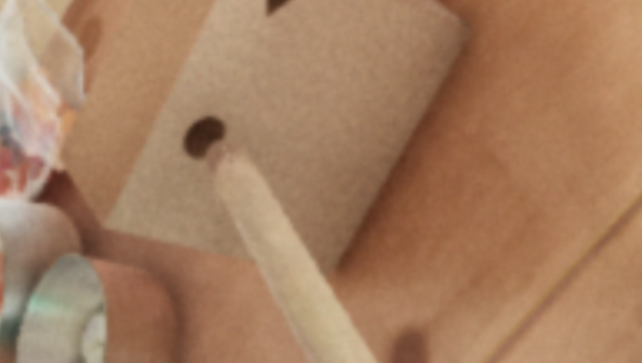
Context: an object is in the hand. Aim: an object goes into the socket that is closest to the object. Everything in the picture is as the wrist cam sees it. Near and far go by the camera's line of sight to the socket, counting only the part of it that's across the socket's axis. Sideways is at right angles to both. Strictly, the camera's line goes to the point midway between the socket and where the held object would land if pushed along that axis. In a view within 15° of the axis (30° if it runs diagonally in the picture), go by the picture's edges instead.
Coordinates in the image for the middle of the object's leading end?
(222, 154)

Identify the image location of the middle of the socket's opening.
(205, 138)

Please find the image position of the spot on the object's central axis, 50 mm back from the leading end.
(275, 247)

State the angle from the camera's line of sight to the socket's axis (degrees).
38°

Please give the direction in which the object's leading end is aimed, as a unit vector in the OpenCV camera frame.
[-0.19, -0.45, 0.87]

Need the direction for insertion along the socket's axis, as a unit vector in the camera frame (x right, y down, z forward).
[-0.35, -0.49, 0.80]

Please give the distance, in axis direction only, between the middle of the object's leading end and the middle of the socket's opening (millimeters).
19.7 mm

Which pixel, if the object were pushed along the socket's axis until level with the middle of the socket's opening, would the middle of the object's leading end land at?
(193, 120)

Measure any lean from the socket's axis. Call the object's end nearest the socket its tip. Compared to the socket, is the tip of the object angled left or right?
Right.

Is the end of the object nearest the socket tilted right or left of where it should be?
right

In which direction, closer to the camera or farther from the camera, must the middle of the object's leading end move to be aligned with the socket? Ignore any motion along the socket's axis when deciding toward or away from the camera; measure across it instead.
Farther

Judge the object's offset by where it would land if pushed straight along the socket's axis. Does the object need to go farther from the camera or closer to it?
Farther from the camera, by 7.5 mm.

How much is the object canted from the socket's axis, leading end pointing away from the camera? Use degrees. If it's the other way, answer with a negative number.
9
